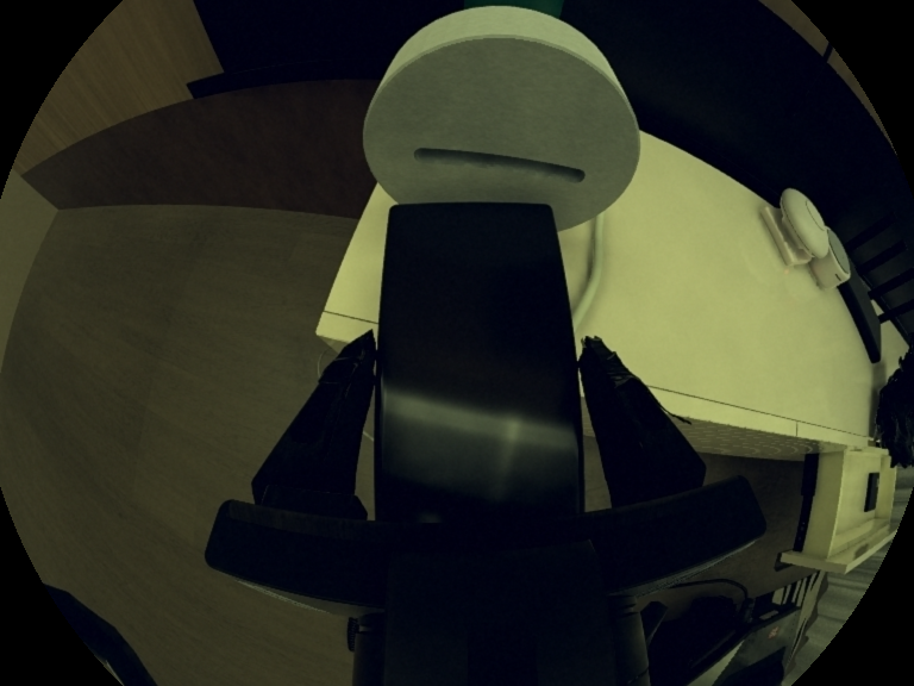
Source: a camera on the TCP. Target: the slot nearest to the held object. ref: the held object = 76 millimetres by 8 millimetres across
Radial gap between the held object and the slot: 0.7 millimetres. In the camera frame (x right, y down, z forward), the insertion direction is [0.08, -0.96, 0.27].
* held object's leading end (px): (471, 203)
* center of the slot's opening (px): (501, 163)
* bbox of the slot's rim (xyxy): [413, 147, 587, 184]
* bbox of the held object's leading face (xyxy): [390, 201, 550, 211]
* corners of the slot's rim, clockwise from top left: (413, 147), (587, 171), (581, 184), (414, 162)
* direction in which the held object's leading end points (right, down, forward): [-0.02, -0.96, 0.29]
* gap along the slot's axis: 12 mm
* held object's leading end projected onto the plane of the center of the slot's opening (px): (472, 186)
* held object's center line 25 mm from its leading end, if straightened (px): (467, 248)

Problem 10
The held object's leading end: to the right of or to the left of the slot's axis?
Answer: left

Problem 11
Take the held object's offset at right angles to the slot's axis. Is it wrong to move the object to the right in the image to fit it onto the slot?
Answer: No

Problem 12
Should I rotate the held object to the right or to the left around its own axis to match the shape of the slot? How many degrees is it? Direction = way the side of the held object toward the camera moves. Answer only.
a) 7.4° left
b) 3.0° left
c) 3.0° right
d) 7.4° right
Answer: c

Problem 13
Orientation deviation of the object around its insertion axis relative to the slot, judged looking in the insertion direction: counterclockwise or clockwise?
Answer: counterclockwise

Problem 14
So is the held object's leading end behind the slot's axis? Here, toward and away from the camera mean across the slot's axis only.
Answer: yes

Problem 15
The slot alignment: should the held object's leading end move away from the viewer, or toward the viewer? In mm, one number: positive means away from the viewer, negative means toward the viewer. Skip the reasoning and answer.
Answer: -17

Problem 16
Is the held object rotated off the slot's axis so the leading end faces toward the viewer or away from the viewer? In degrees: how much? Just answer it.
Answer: 1.0° away

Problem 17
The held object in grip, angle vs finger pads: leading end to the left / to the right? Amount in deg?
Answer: 0.2° left

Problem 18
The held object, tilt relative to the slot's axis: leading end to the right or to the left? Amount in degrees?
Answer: 5.8° left

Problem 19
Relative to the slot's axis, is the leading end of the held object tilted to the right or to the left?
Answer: left
